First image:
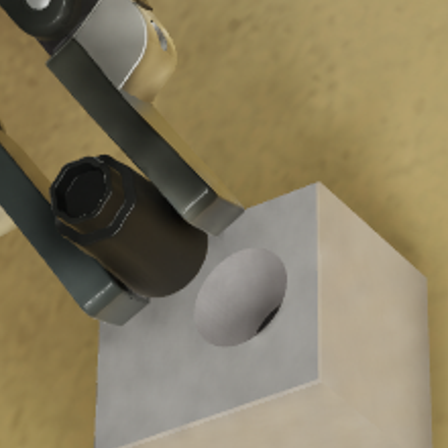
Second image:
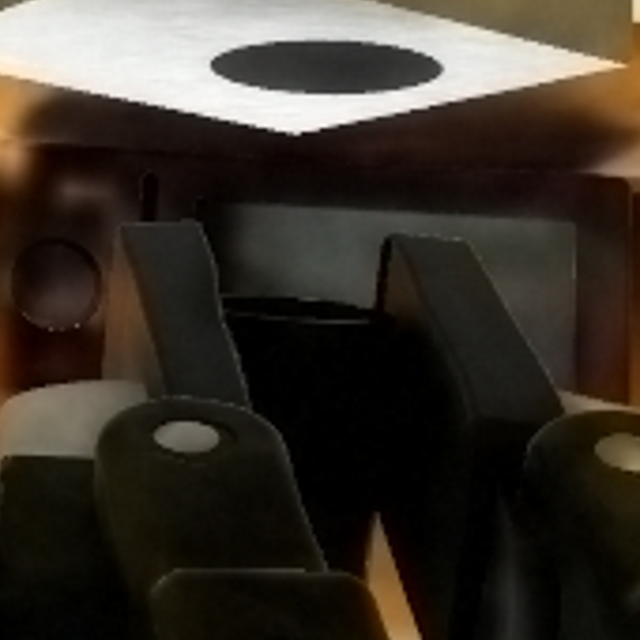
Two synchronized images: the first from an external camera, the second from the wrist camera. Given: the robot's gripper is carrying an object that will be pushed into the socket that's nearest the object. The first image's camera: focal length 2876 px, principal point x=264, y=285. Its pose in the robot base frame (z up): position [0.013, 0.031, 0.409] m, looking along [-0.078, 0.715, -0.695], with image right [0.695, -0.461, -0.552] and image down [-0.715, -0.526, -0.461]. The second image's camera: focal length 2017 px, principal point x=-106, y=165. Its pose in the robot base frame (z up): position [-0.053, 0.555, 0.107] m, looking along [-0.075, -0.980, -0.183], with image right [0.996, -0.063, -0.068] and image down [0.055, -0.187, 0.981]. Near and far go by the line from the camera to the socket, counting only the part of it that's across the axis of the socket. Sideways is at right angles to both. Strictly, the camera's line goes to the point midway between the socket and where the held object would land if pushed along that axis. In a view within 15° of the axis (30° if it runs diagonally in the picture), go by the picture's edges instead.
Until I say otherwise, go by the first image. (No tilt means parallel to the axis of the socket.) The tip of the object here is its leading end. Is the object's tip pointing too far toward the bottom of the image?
No
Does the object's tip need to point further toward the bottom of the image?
Yes
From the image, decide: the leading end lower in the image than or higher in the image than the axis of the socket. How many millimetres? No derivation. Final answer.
Lower, 2 mm
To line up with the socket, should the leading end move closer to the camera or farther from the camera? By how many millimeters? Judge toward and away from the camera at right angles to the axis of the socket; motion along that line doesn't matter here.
0 mm
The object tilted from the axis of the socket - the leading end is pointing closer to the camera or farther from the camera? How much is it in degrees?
Farther, 14 degrees
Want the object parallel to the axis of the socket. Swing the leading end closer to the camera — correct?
Yes
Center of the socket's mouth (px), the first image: x=240, y=297
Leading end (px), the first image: x=163, y=250
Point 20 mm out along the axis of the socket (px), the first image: x=173, y=242
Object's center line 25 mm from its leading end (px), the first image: x=92, y=198
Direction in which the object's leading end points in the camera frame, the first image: [0.43, 0.32, 0.84]
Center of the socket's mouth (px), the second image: x=325, y=68
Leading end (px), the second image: x=291, y=307
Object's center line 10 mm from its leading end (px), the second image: x=284, y=427
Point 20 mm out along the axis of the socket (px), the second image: x=318, y=303
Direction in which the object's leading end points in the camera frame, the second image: [0.05, -1.00, -0.06]
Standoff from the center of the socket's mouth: 20 mm
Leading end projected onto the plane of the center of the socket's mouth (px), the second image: x=299, y=67
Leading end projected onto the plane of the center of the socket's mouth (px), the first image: x=232, y=306
